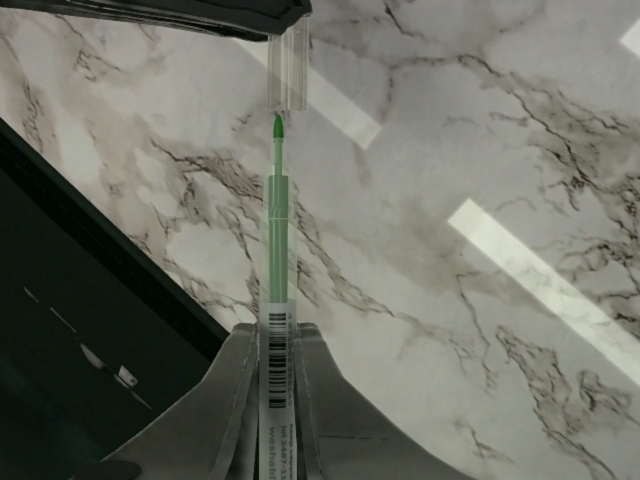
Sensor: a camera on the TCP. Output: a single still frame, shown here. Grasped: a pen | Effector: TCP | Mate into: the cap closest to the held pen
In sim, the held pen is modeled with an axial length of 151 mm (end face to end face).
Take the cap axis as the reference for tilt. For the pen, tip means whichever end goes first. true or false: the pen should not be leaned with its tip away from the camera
true
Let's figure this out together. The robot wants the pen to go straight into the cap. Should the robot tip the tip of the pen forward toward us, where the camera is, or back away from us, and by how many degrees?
Forward toward us, 10 degrees.
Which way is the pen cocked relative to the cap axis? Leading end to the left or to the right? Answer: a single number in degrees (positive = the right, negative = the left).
-1
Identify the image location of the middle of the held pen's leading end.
(278, 114)
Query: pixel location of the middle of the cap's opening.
(286, 110)
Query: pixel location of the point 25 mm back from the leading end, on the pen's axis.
(278, 211)
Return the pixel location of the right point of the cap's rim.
(303, 110)
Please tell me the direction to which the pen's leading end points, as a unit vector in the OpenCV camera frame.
[0.00, -1.00, -0.03]
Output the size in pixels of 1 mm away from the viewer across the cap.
0.1
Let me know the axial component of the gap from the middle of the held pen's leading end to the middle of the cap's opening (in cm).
0.10
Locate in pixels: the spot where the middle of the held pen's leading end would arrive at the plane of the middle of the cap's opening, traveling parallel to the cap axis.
(278, 110)
